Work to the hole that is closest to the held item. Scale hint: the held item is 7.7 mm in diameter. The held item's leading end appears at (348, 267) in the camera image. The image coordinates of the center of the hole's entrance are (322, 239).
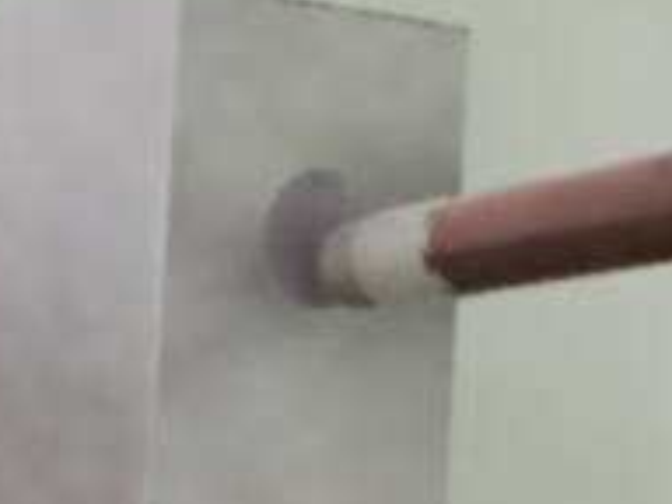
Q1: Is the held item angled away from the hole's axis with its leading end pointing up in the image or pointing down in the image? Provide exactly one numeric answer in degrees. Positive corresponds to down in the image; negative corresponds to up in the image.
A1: 5
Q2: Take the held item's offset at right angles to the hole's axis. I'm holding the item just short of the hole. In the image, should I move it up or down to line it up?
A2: up
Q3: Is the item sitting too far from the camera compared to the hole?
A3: No
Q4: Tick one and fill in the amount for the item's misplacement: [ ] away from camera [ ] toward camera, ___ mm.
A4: Toward camera, 1.2 mm
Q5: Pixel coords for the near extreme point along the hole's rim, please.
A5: (264, 241)
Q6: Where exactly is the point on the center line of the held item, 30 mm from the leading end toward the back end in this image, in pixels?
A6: (587, 222)
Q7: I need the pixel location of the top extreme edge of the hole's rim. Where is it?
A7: (319, 169)
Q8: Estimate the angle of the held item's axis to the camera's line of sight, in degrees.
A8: 35 degrees
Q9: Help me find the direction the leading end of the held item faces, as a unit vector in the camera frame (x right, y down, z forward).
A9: [-0.61, 0.14, 0.78]
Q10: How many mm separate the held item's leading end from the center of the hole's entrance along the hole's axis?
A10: 5.1 mm
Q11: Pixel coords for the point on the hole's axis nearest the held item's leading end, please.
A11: (359, 237)
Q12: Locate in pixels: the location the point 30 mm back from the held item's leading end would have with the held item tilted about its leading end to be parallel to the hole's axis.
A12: (593, 257)
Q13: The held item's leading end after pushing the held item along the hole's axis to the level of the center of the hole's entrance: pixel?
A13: (311, 268)
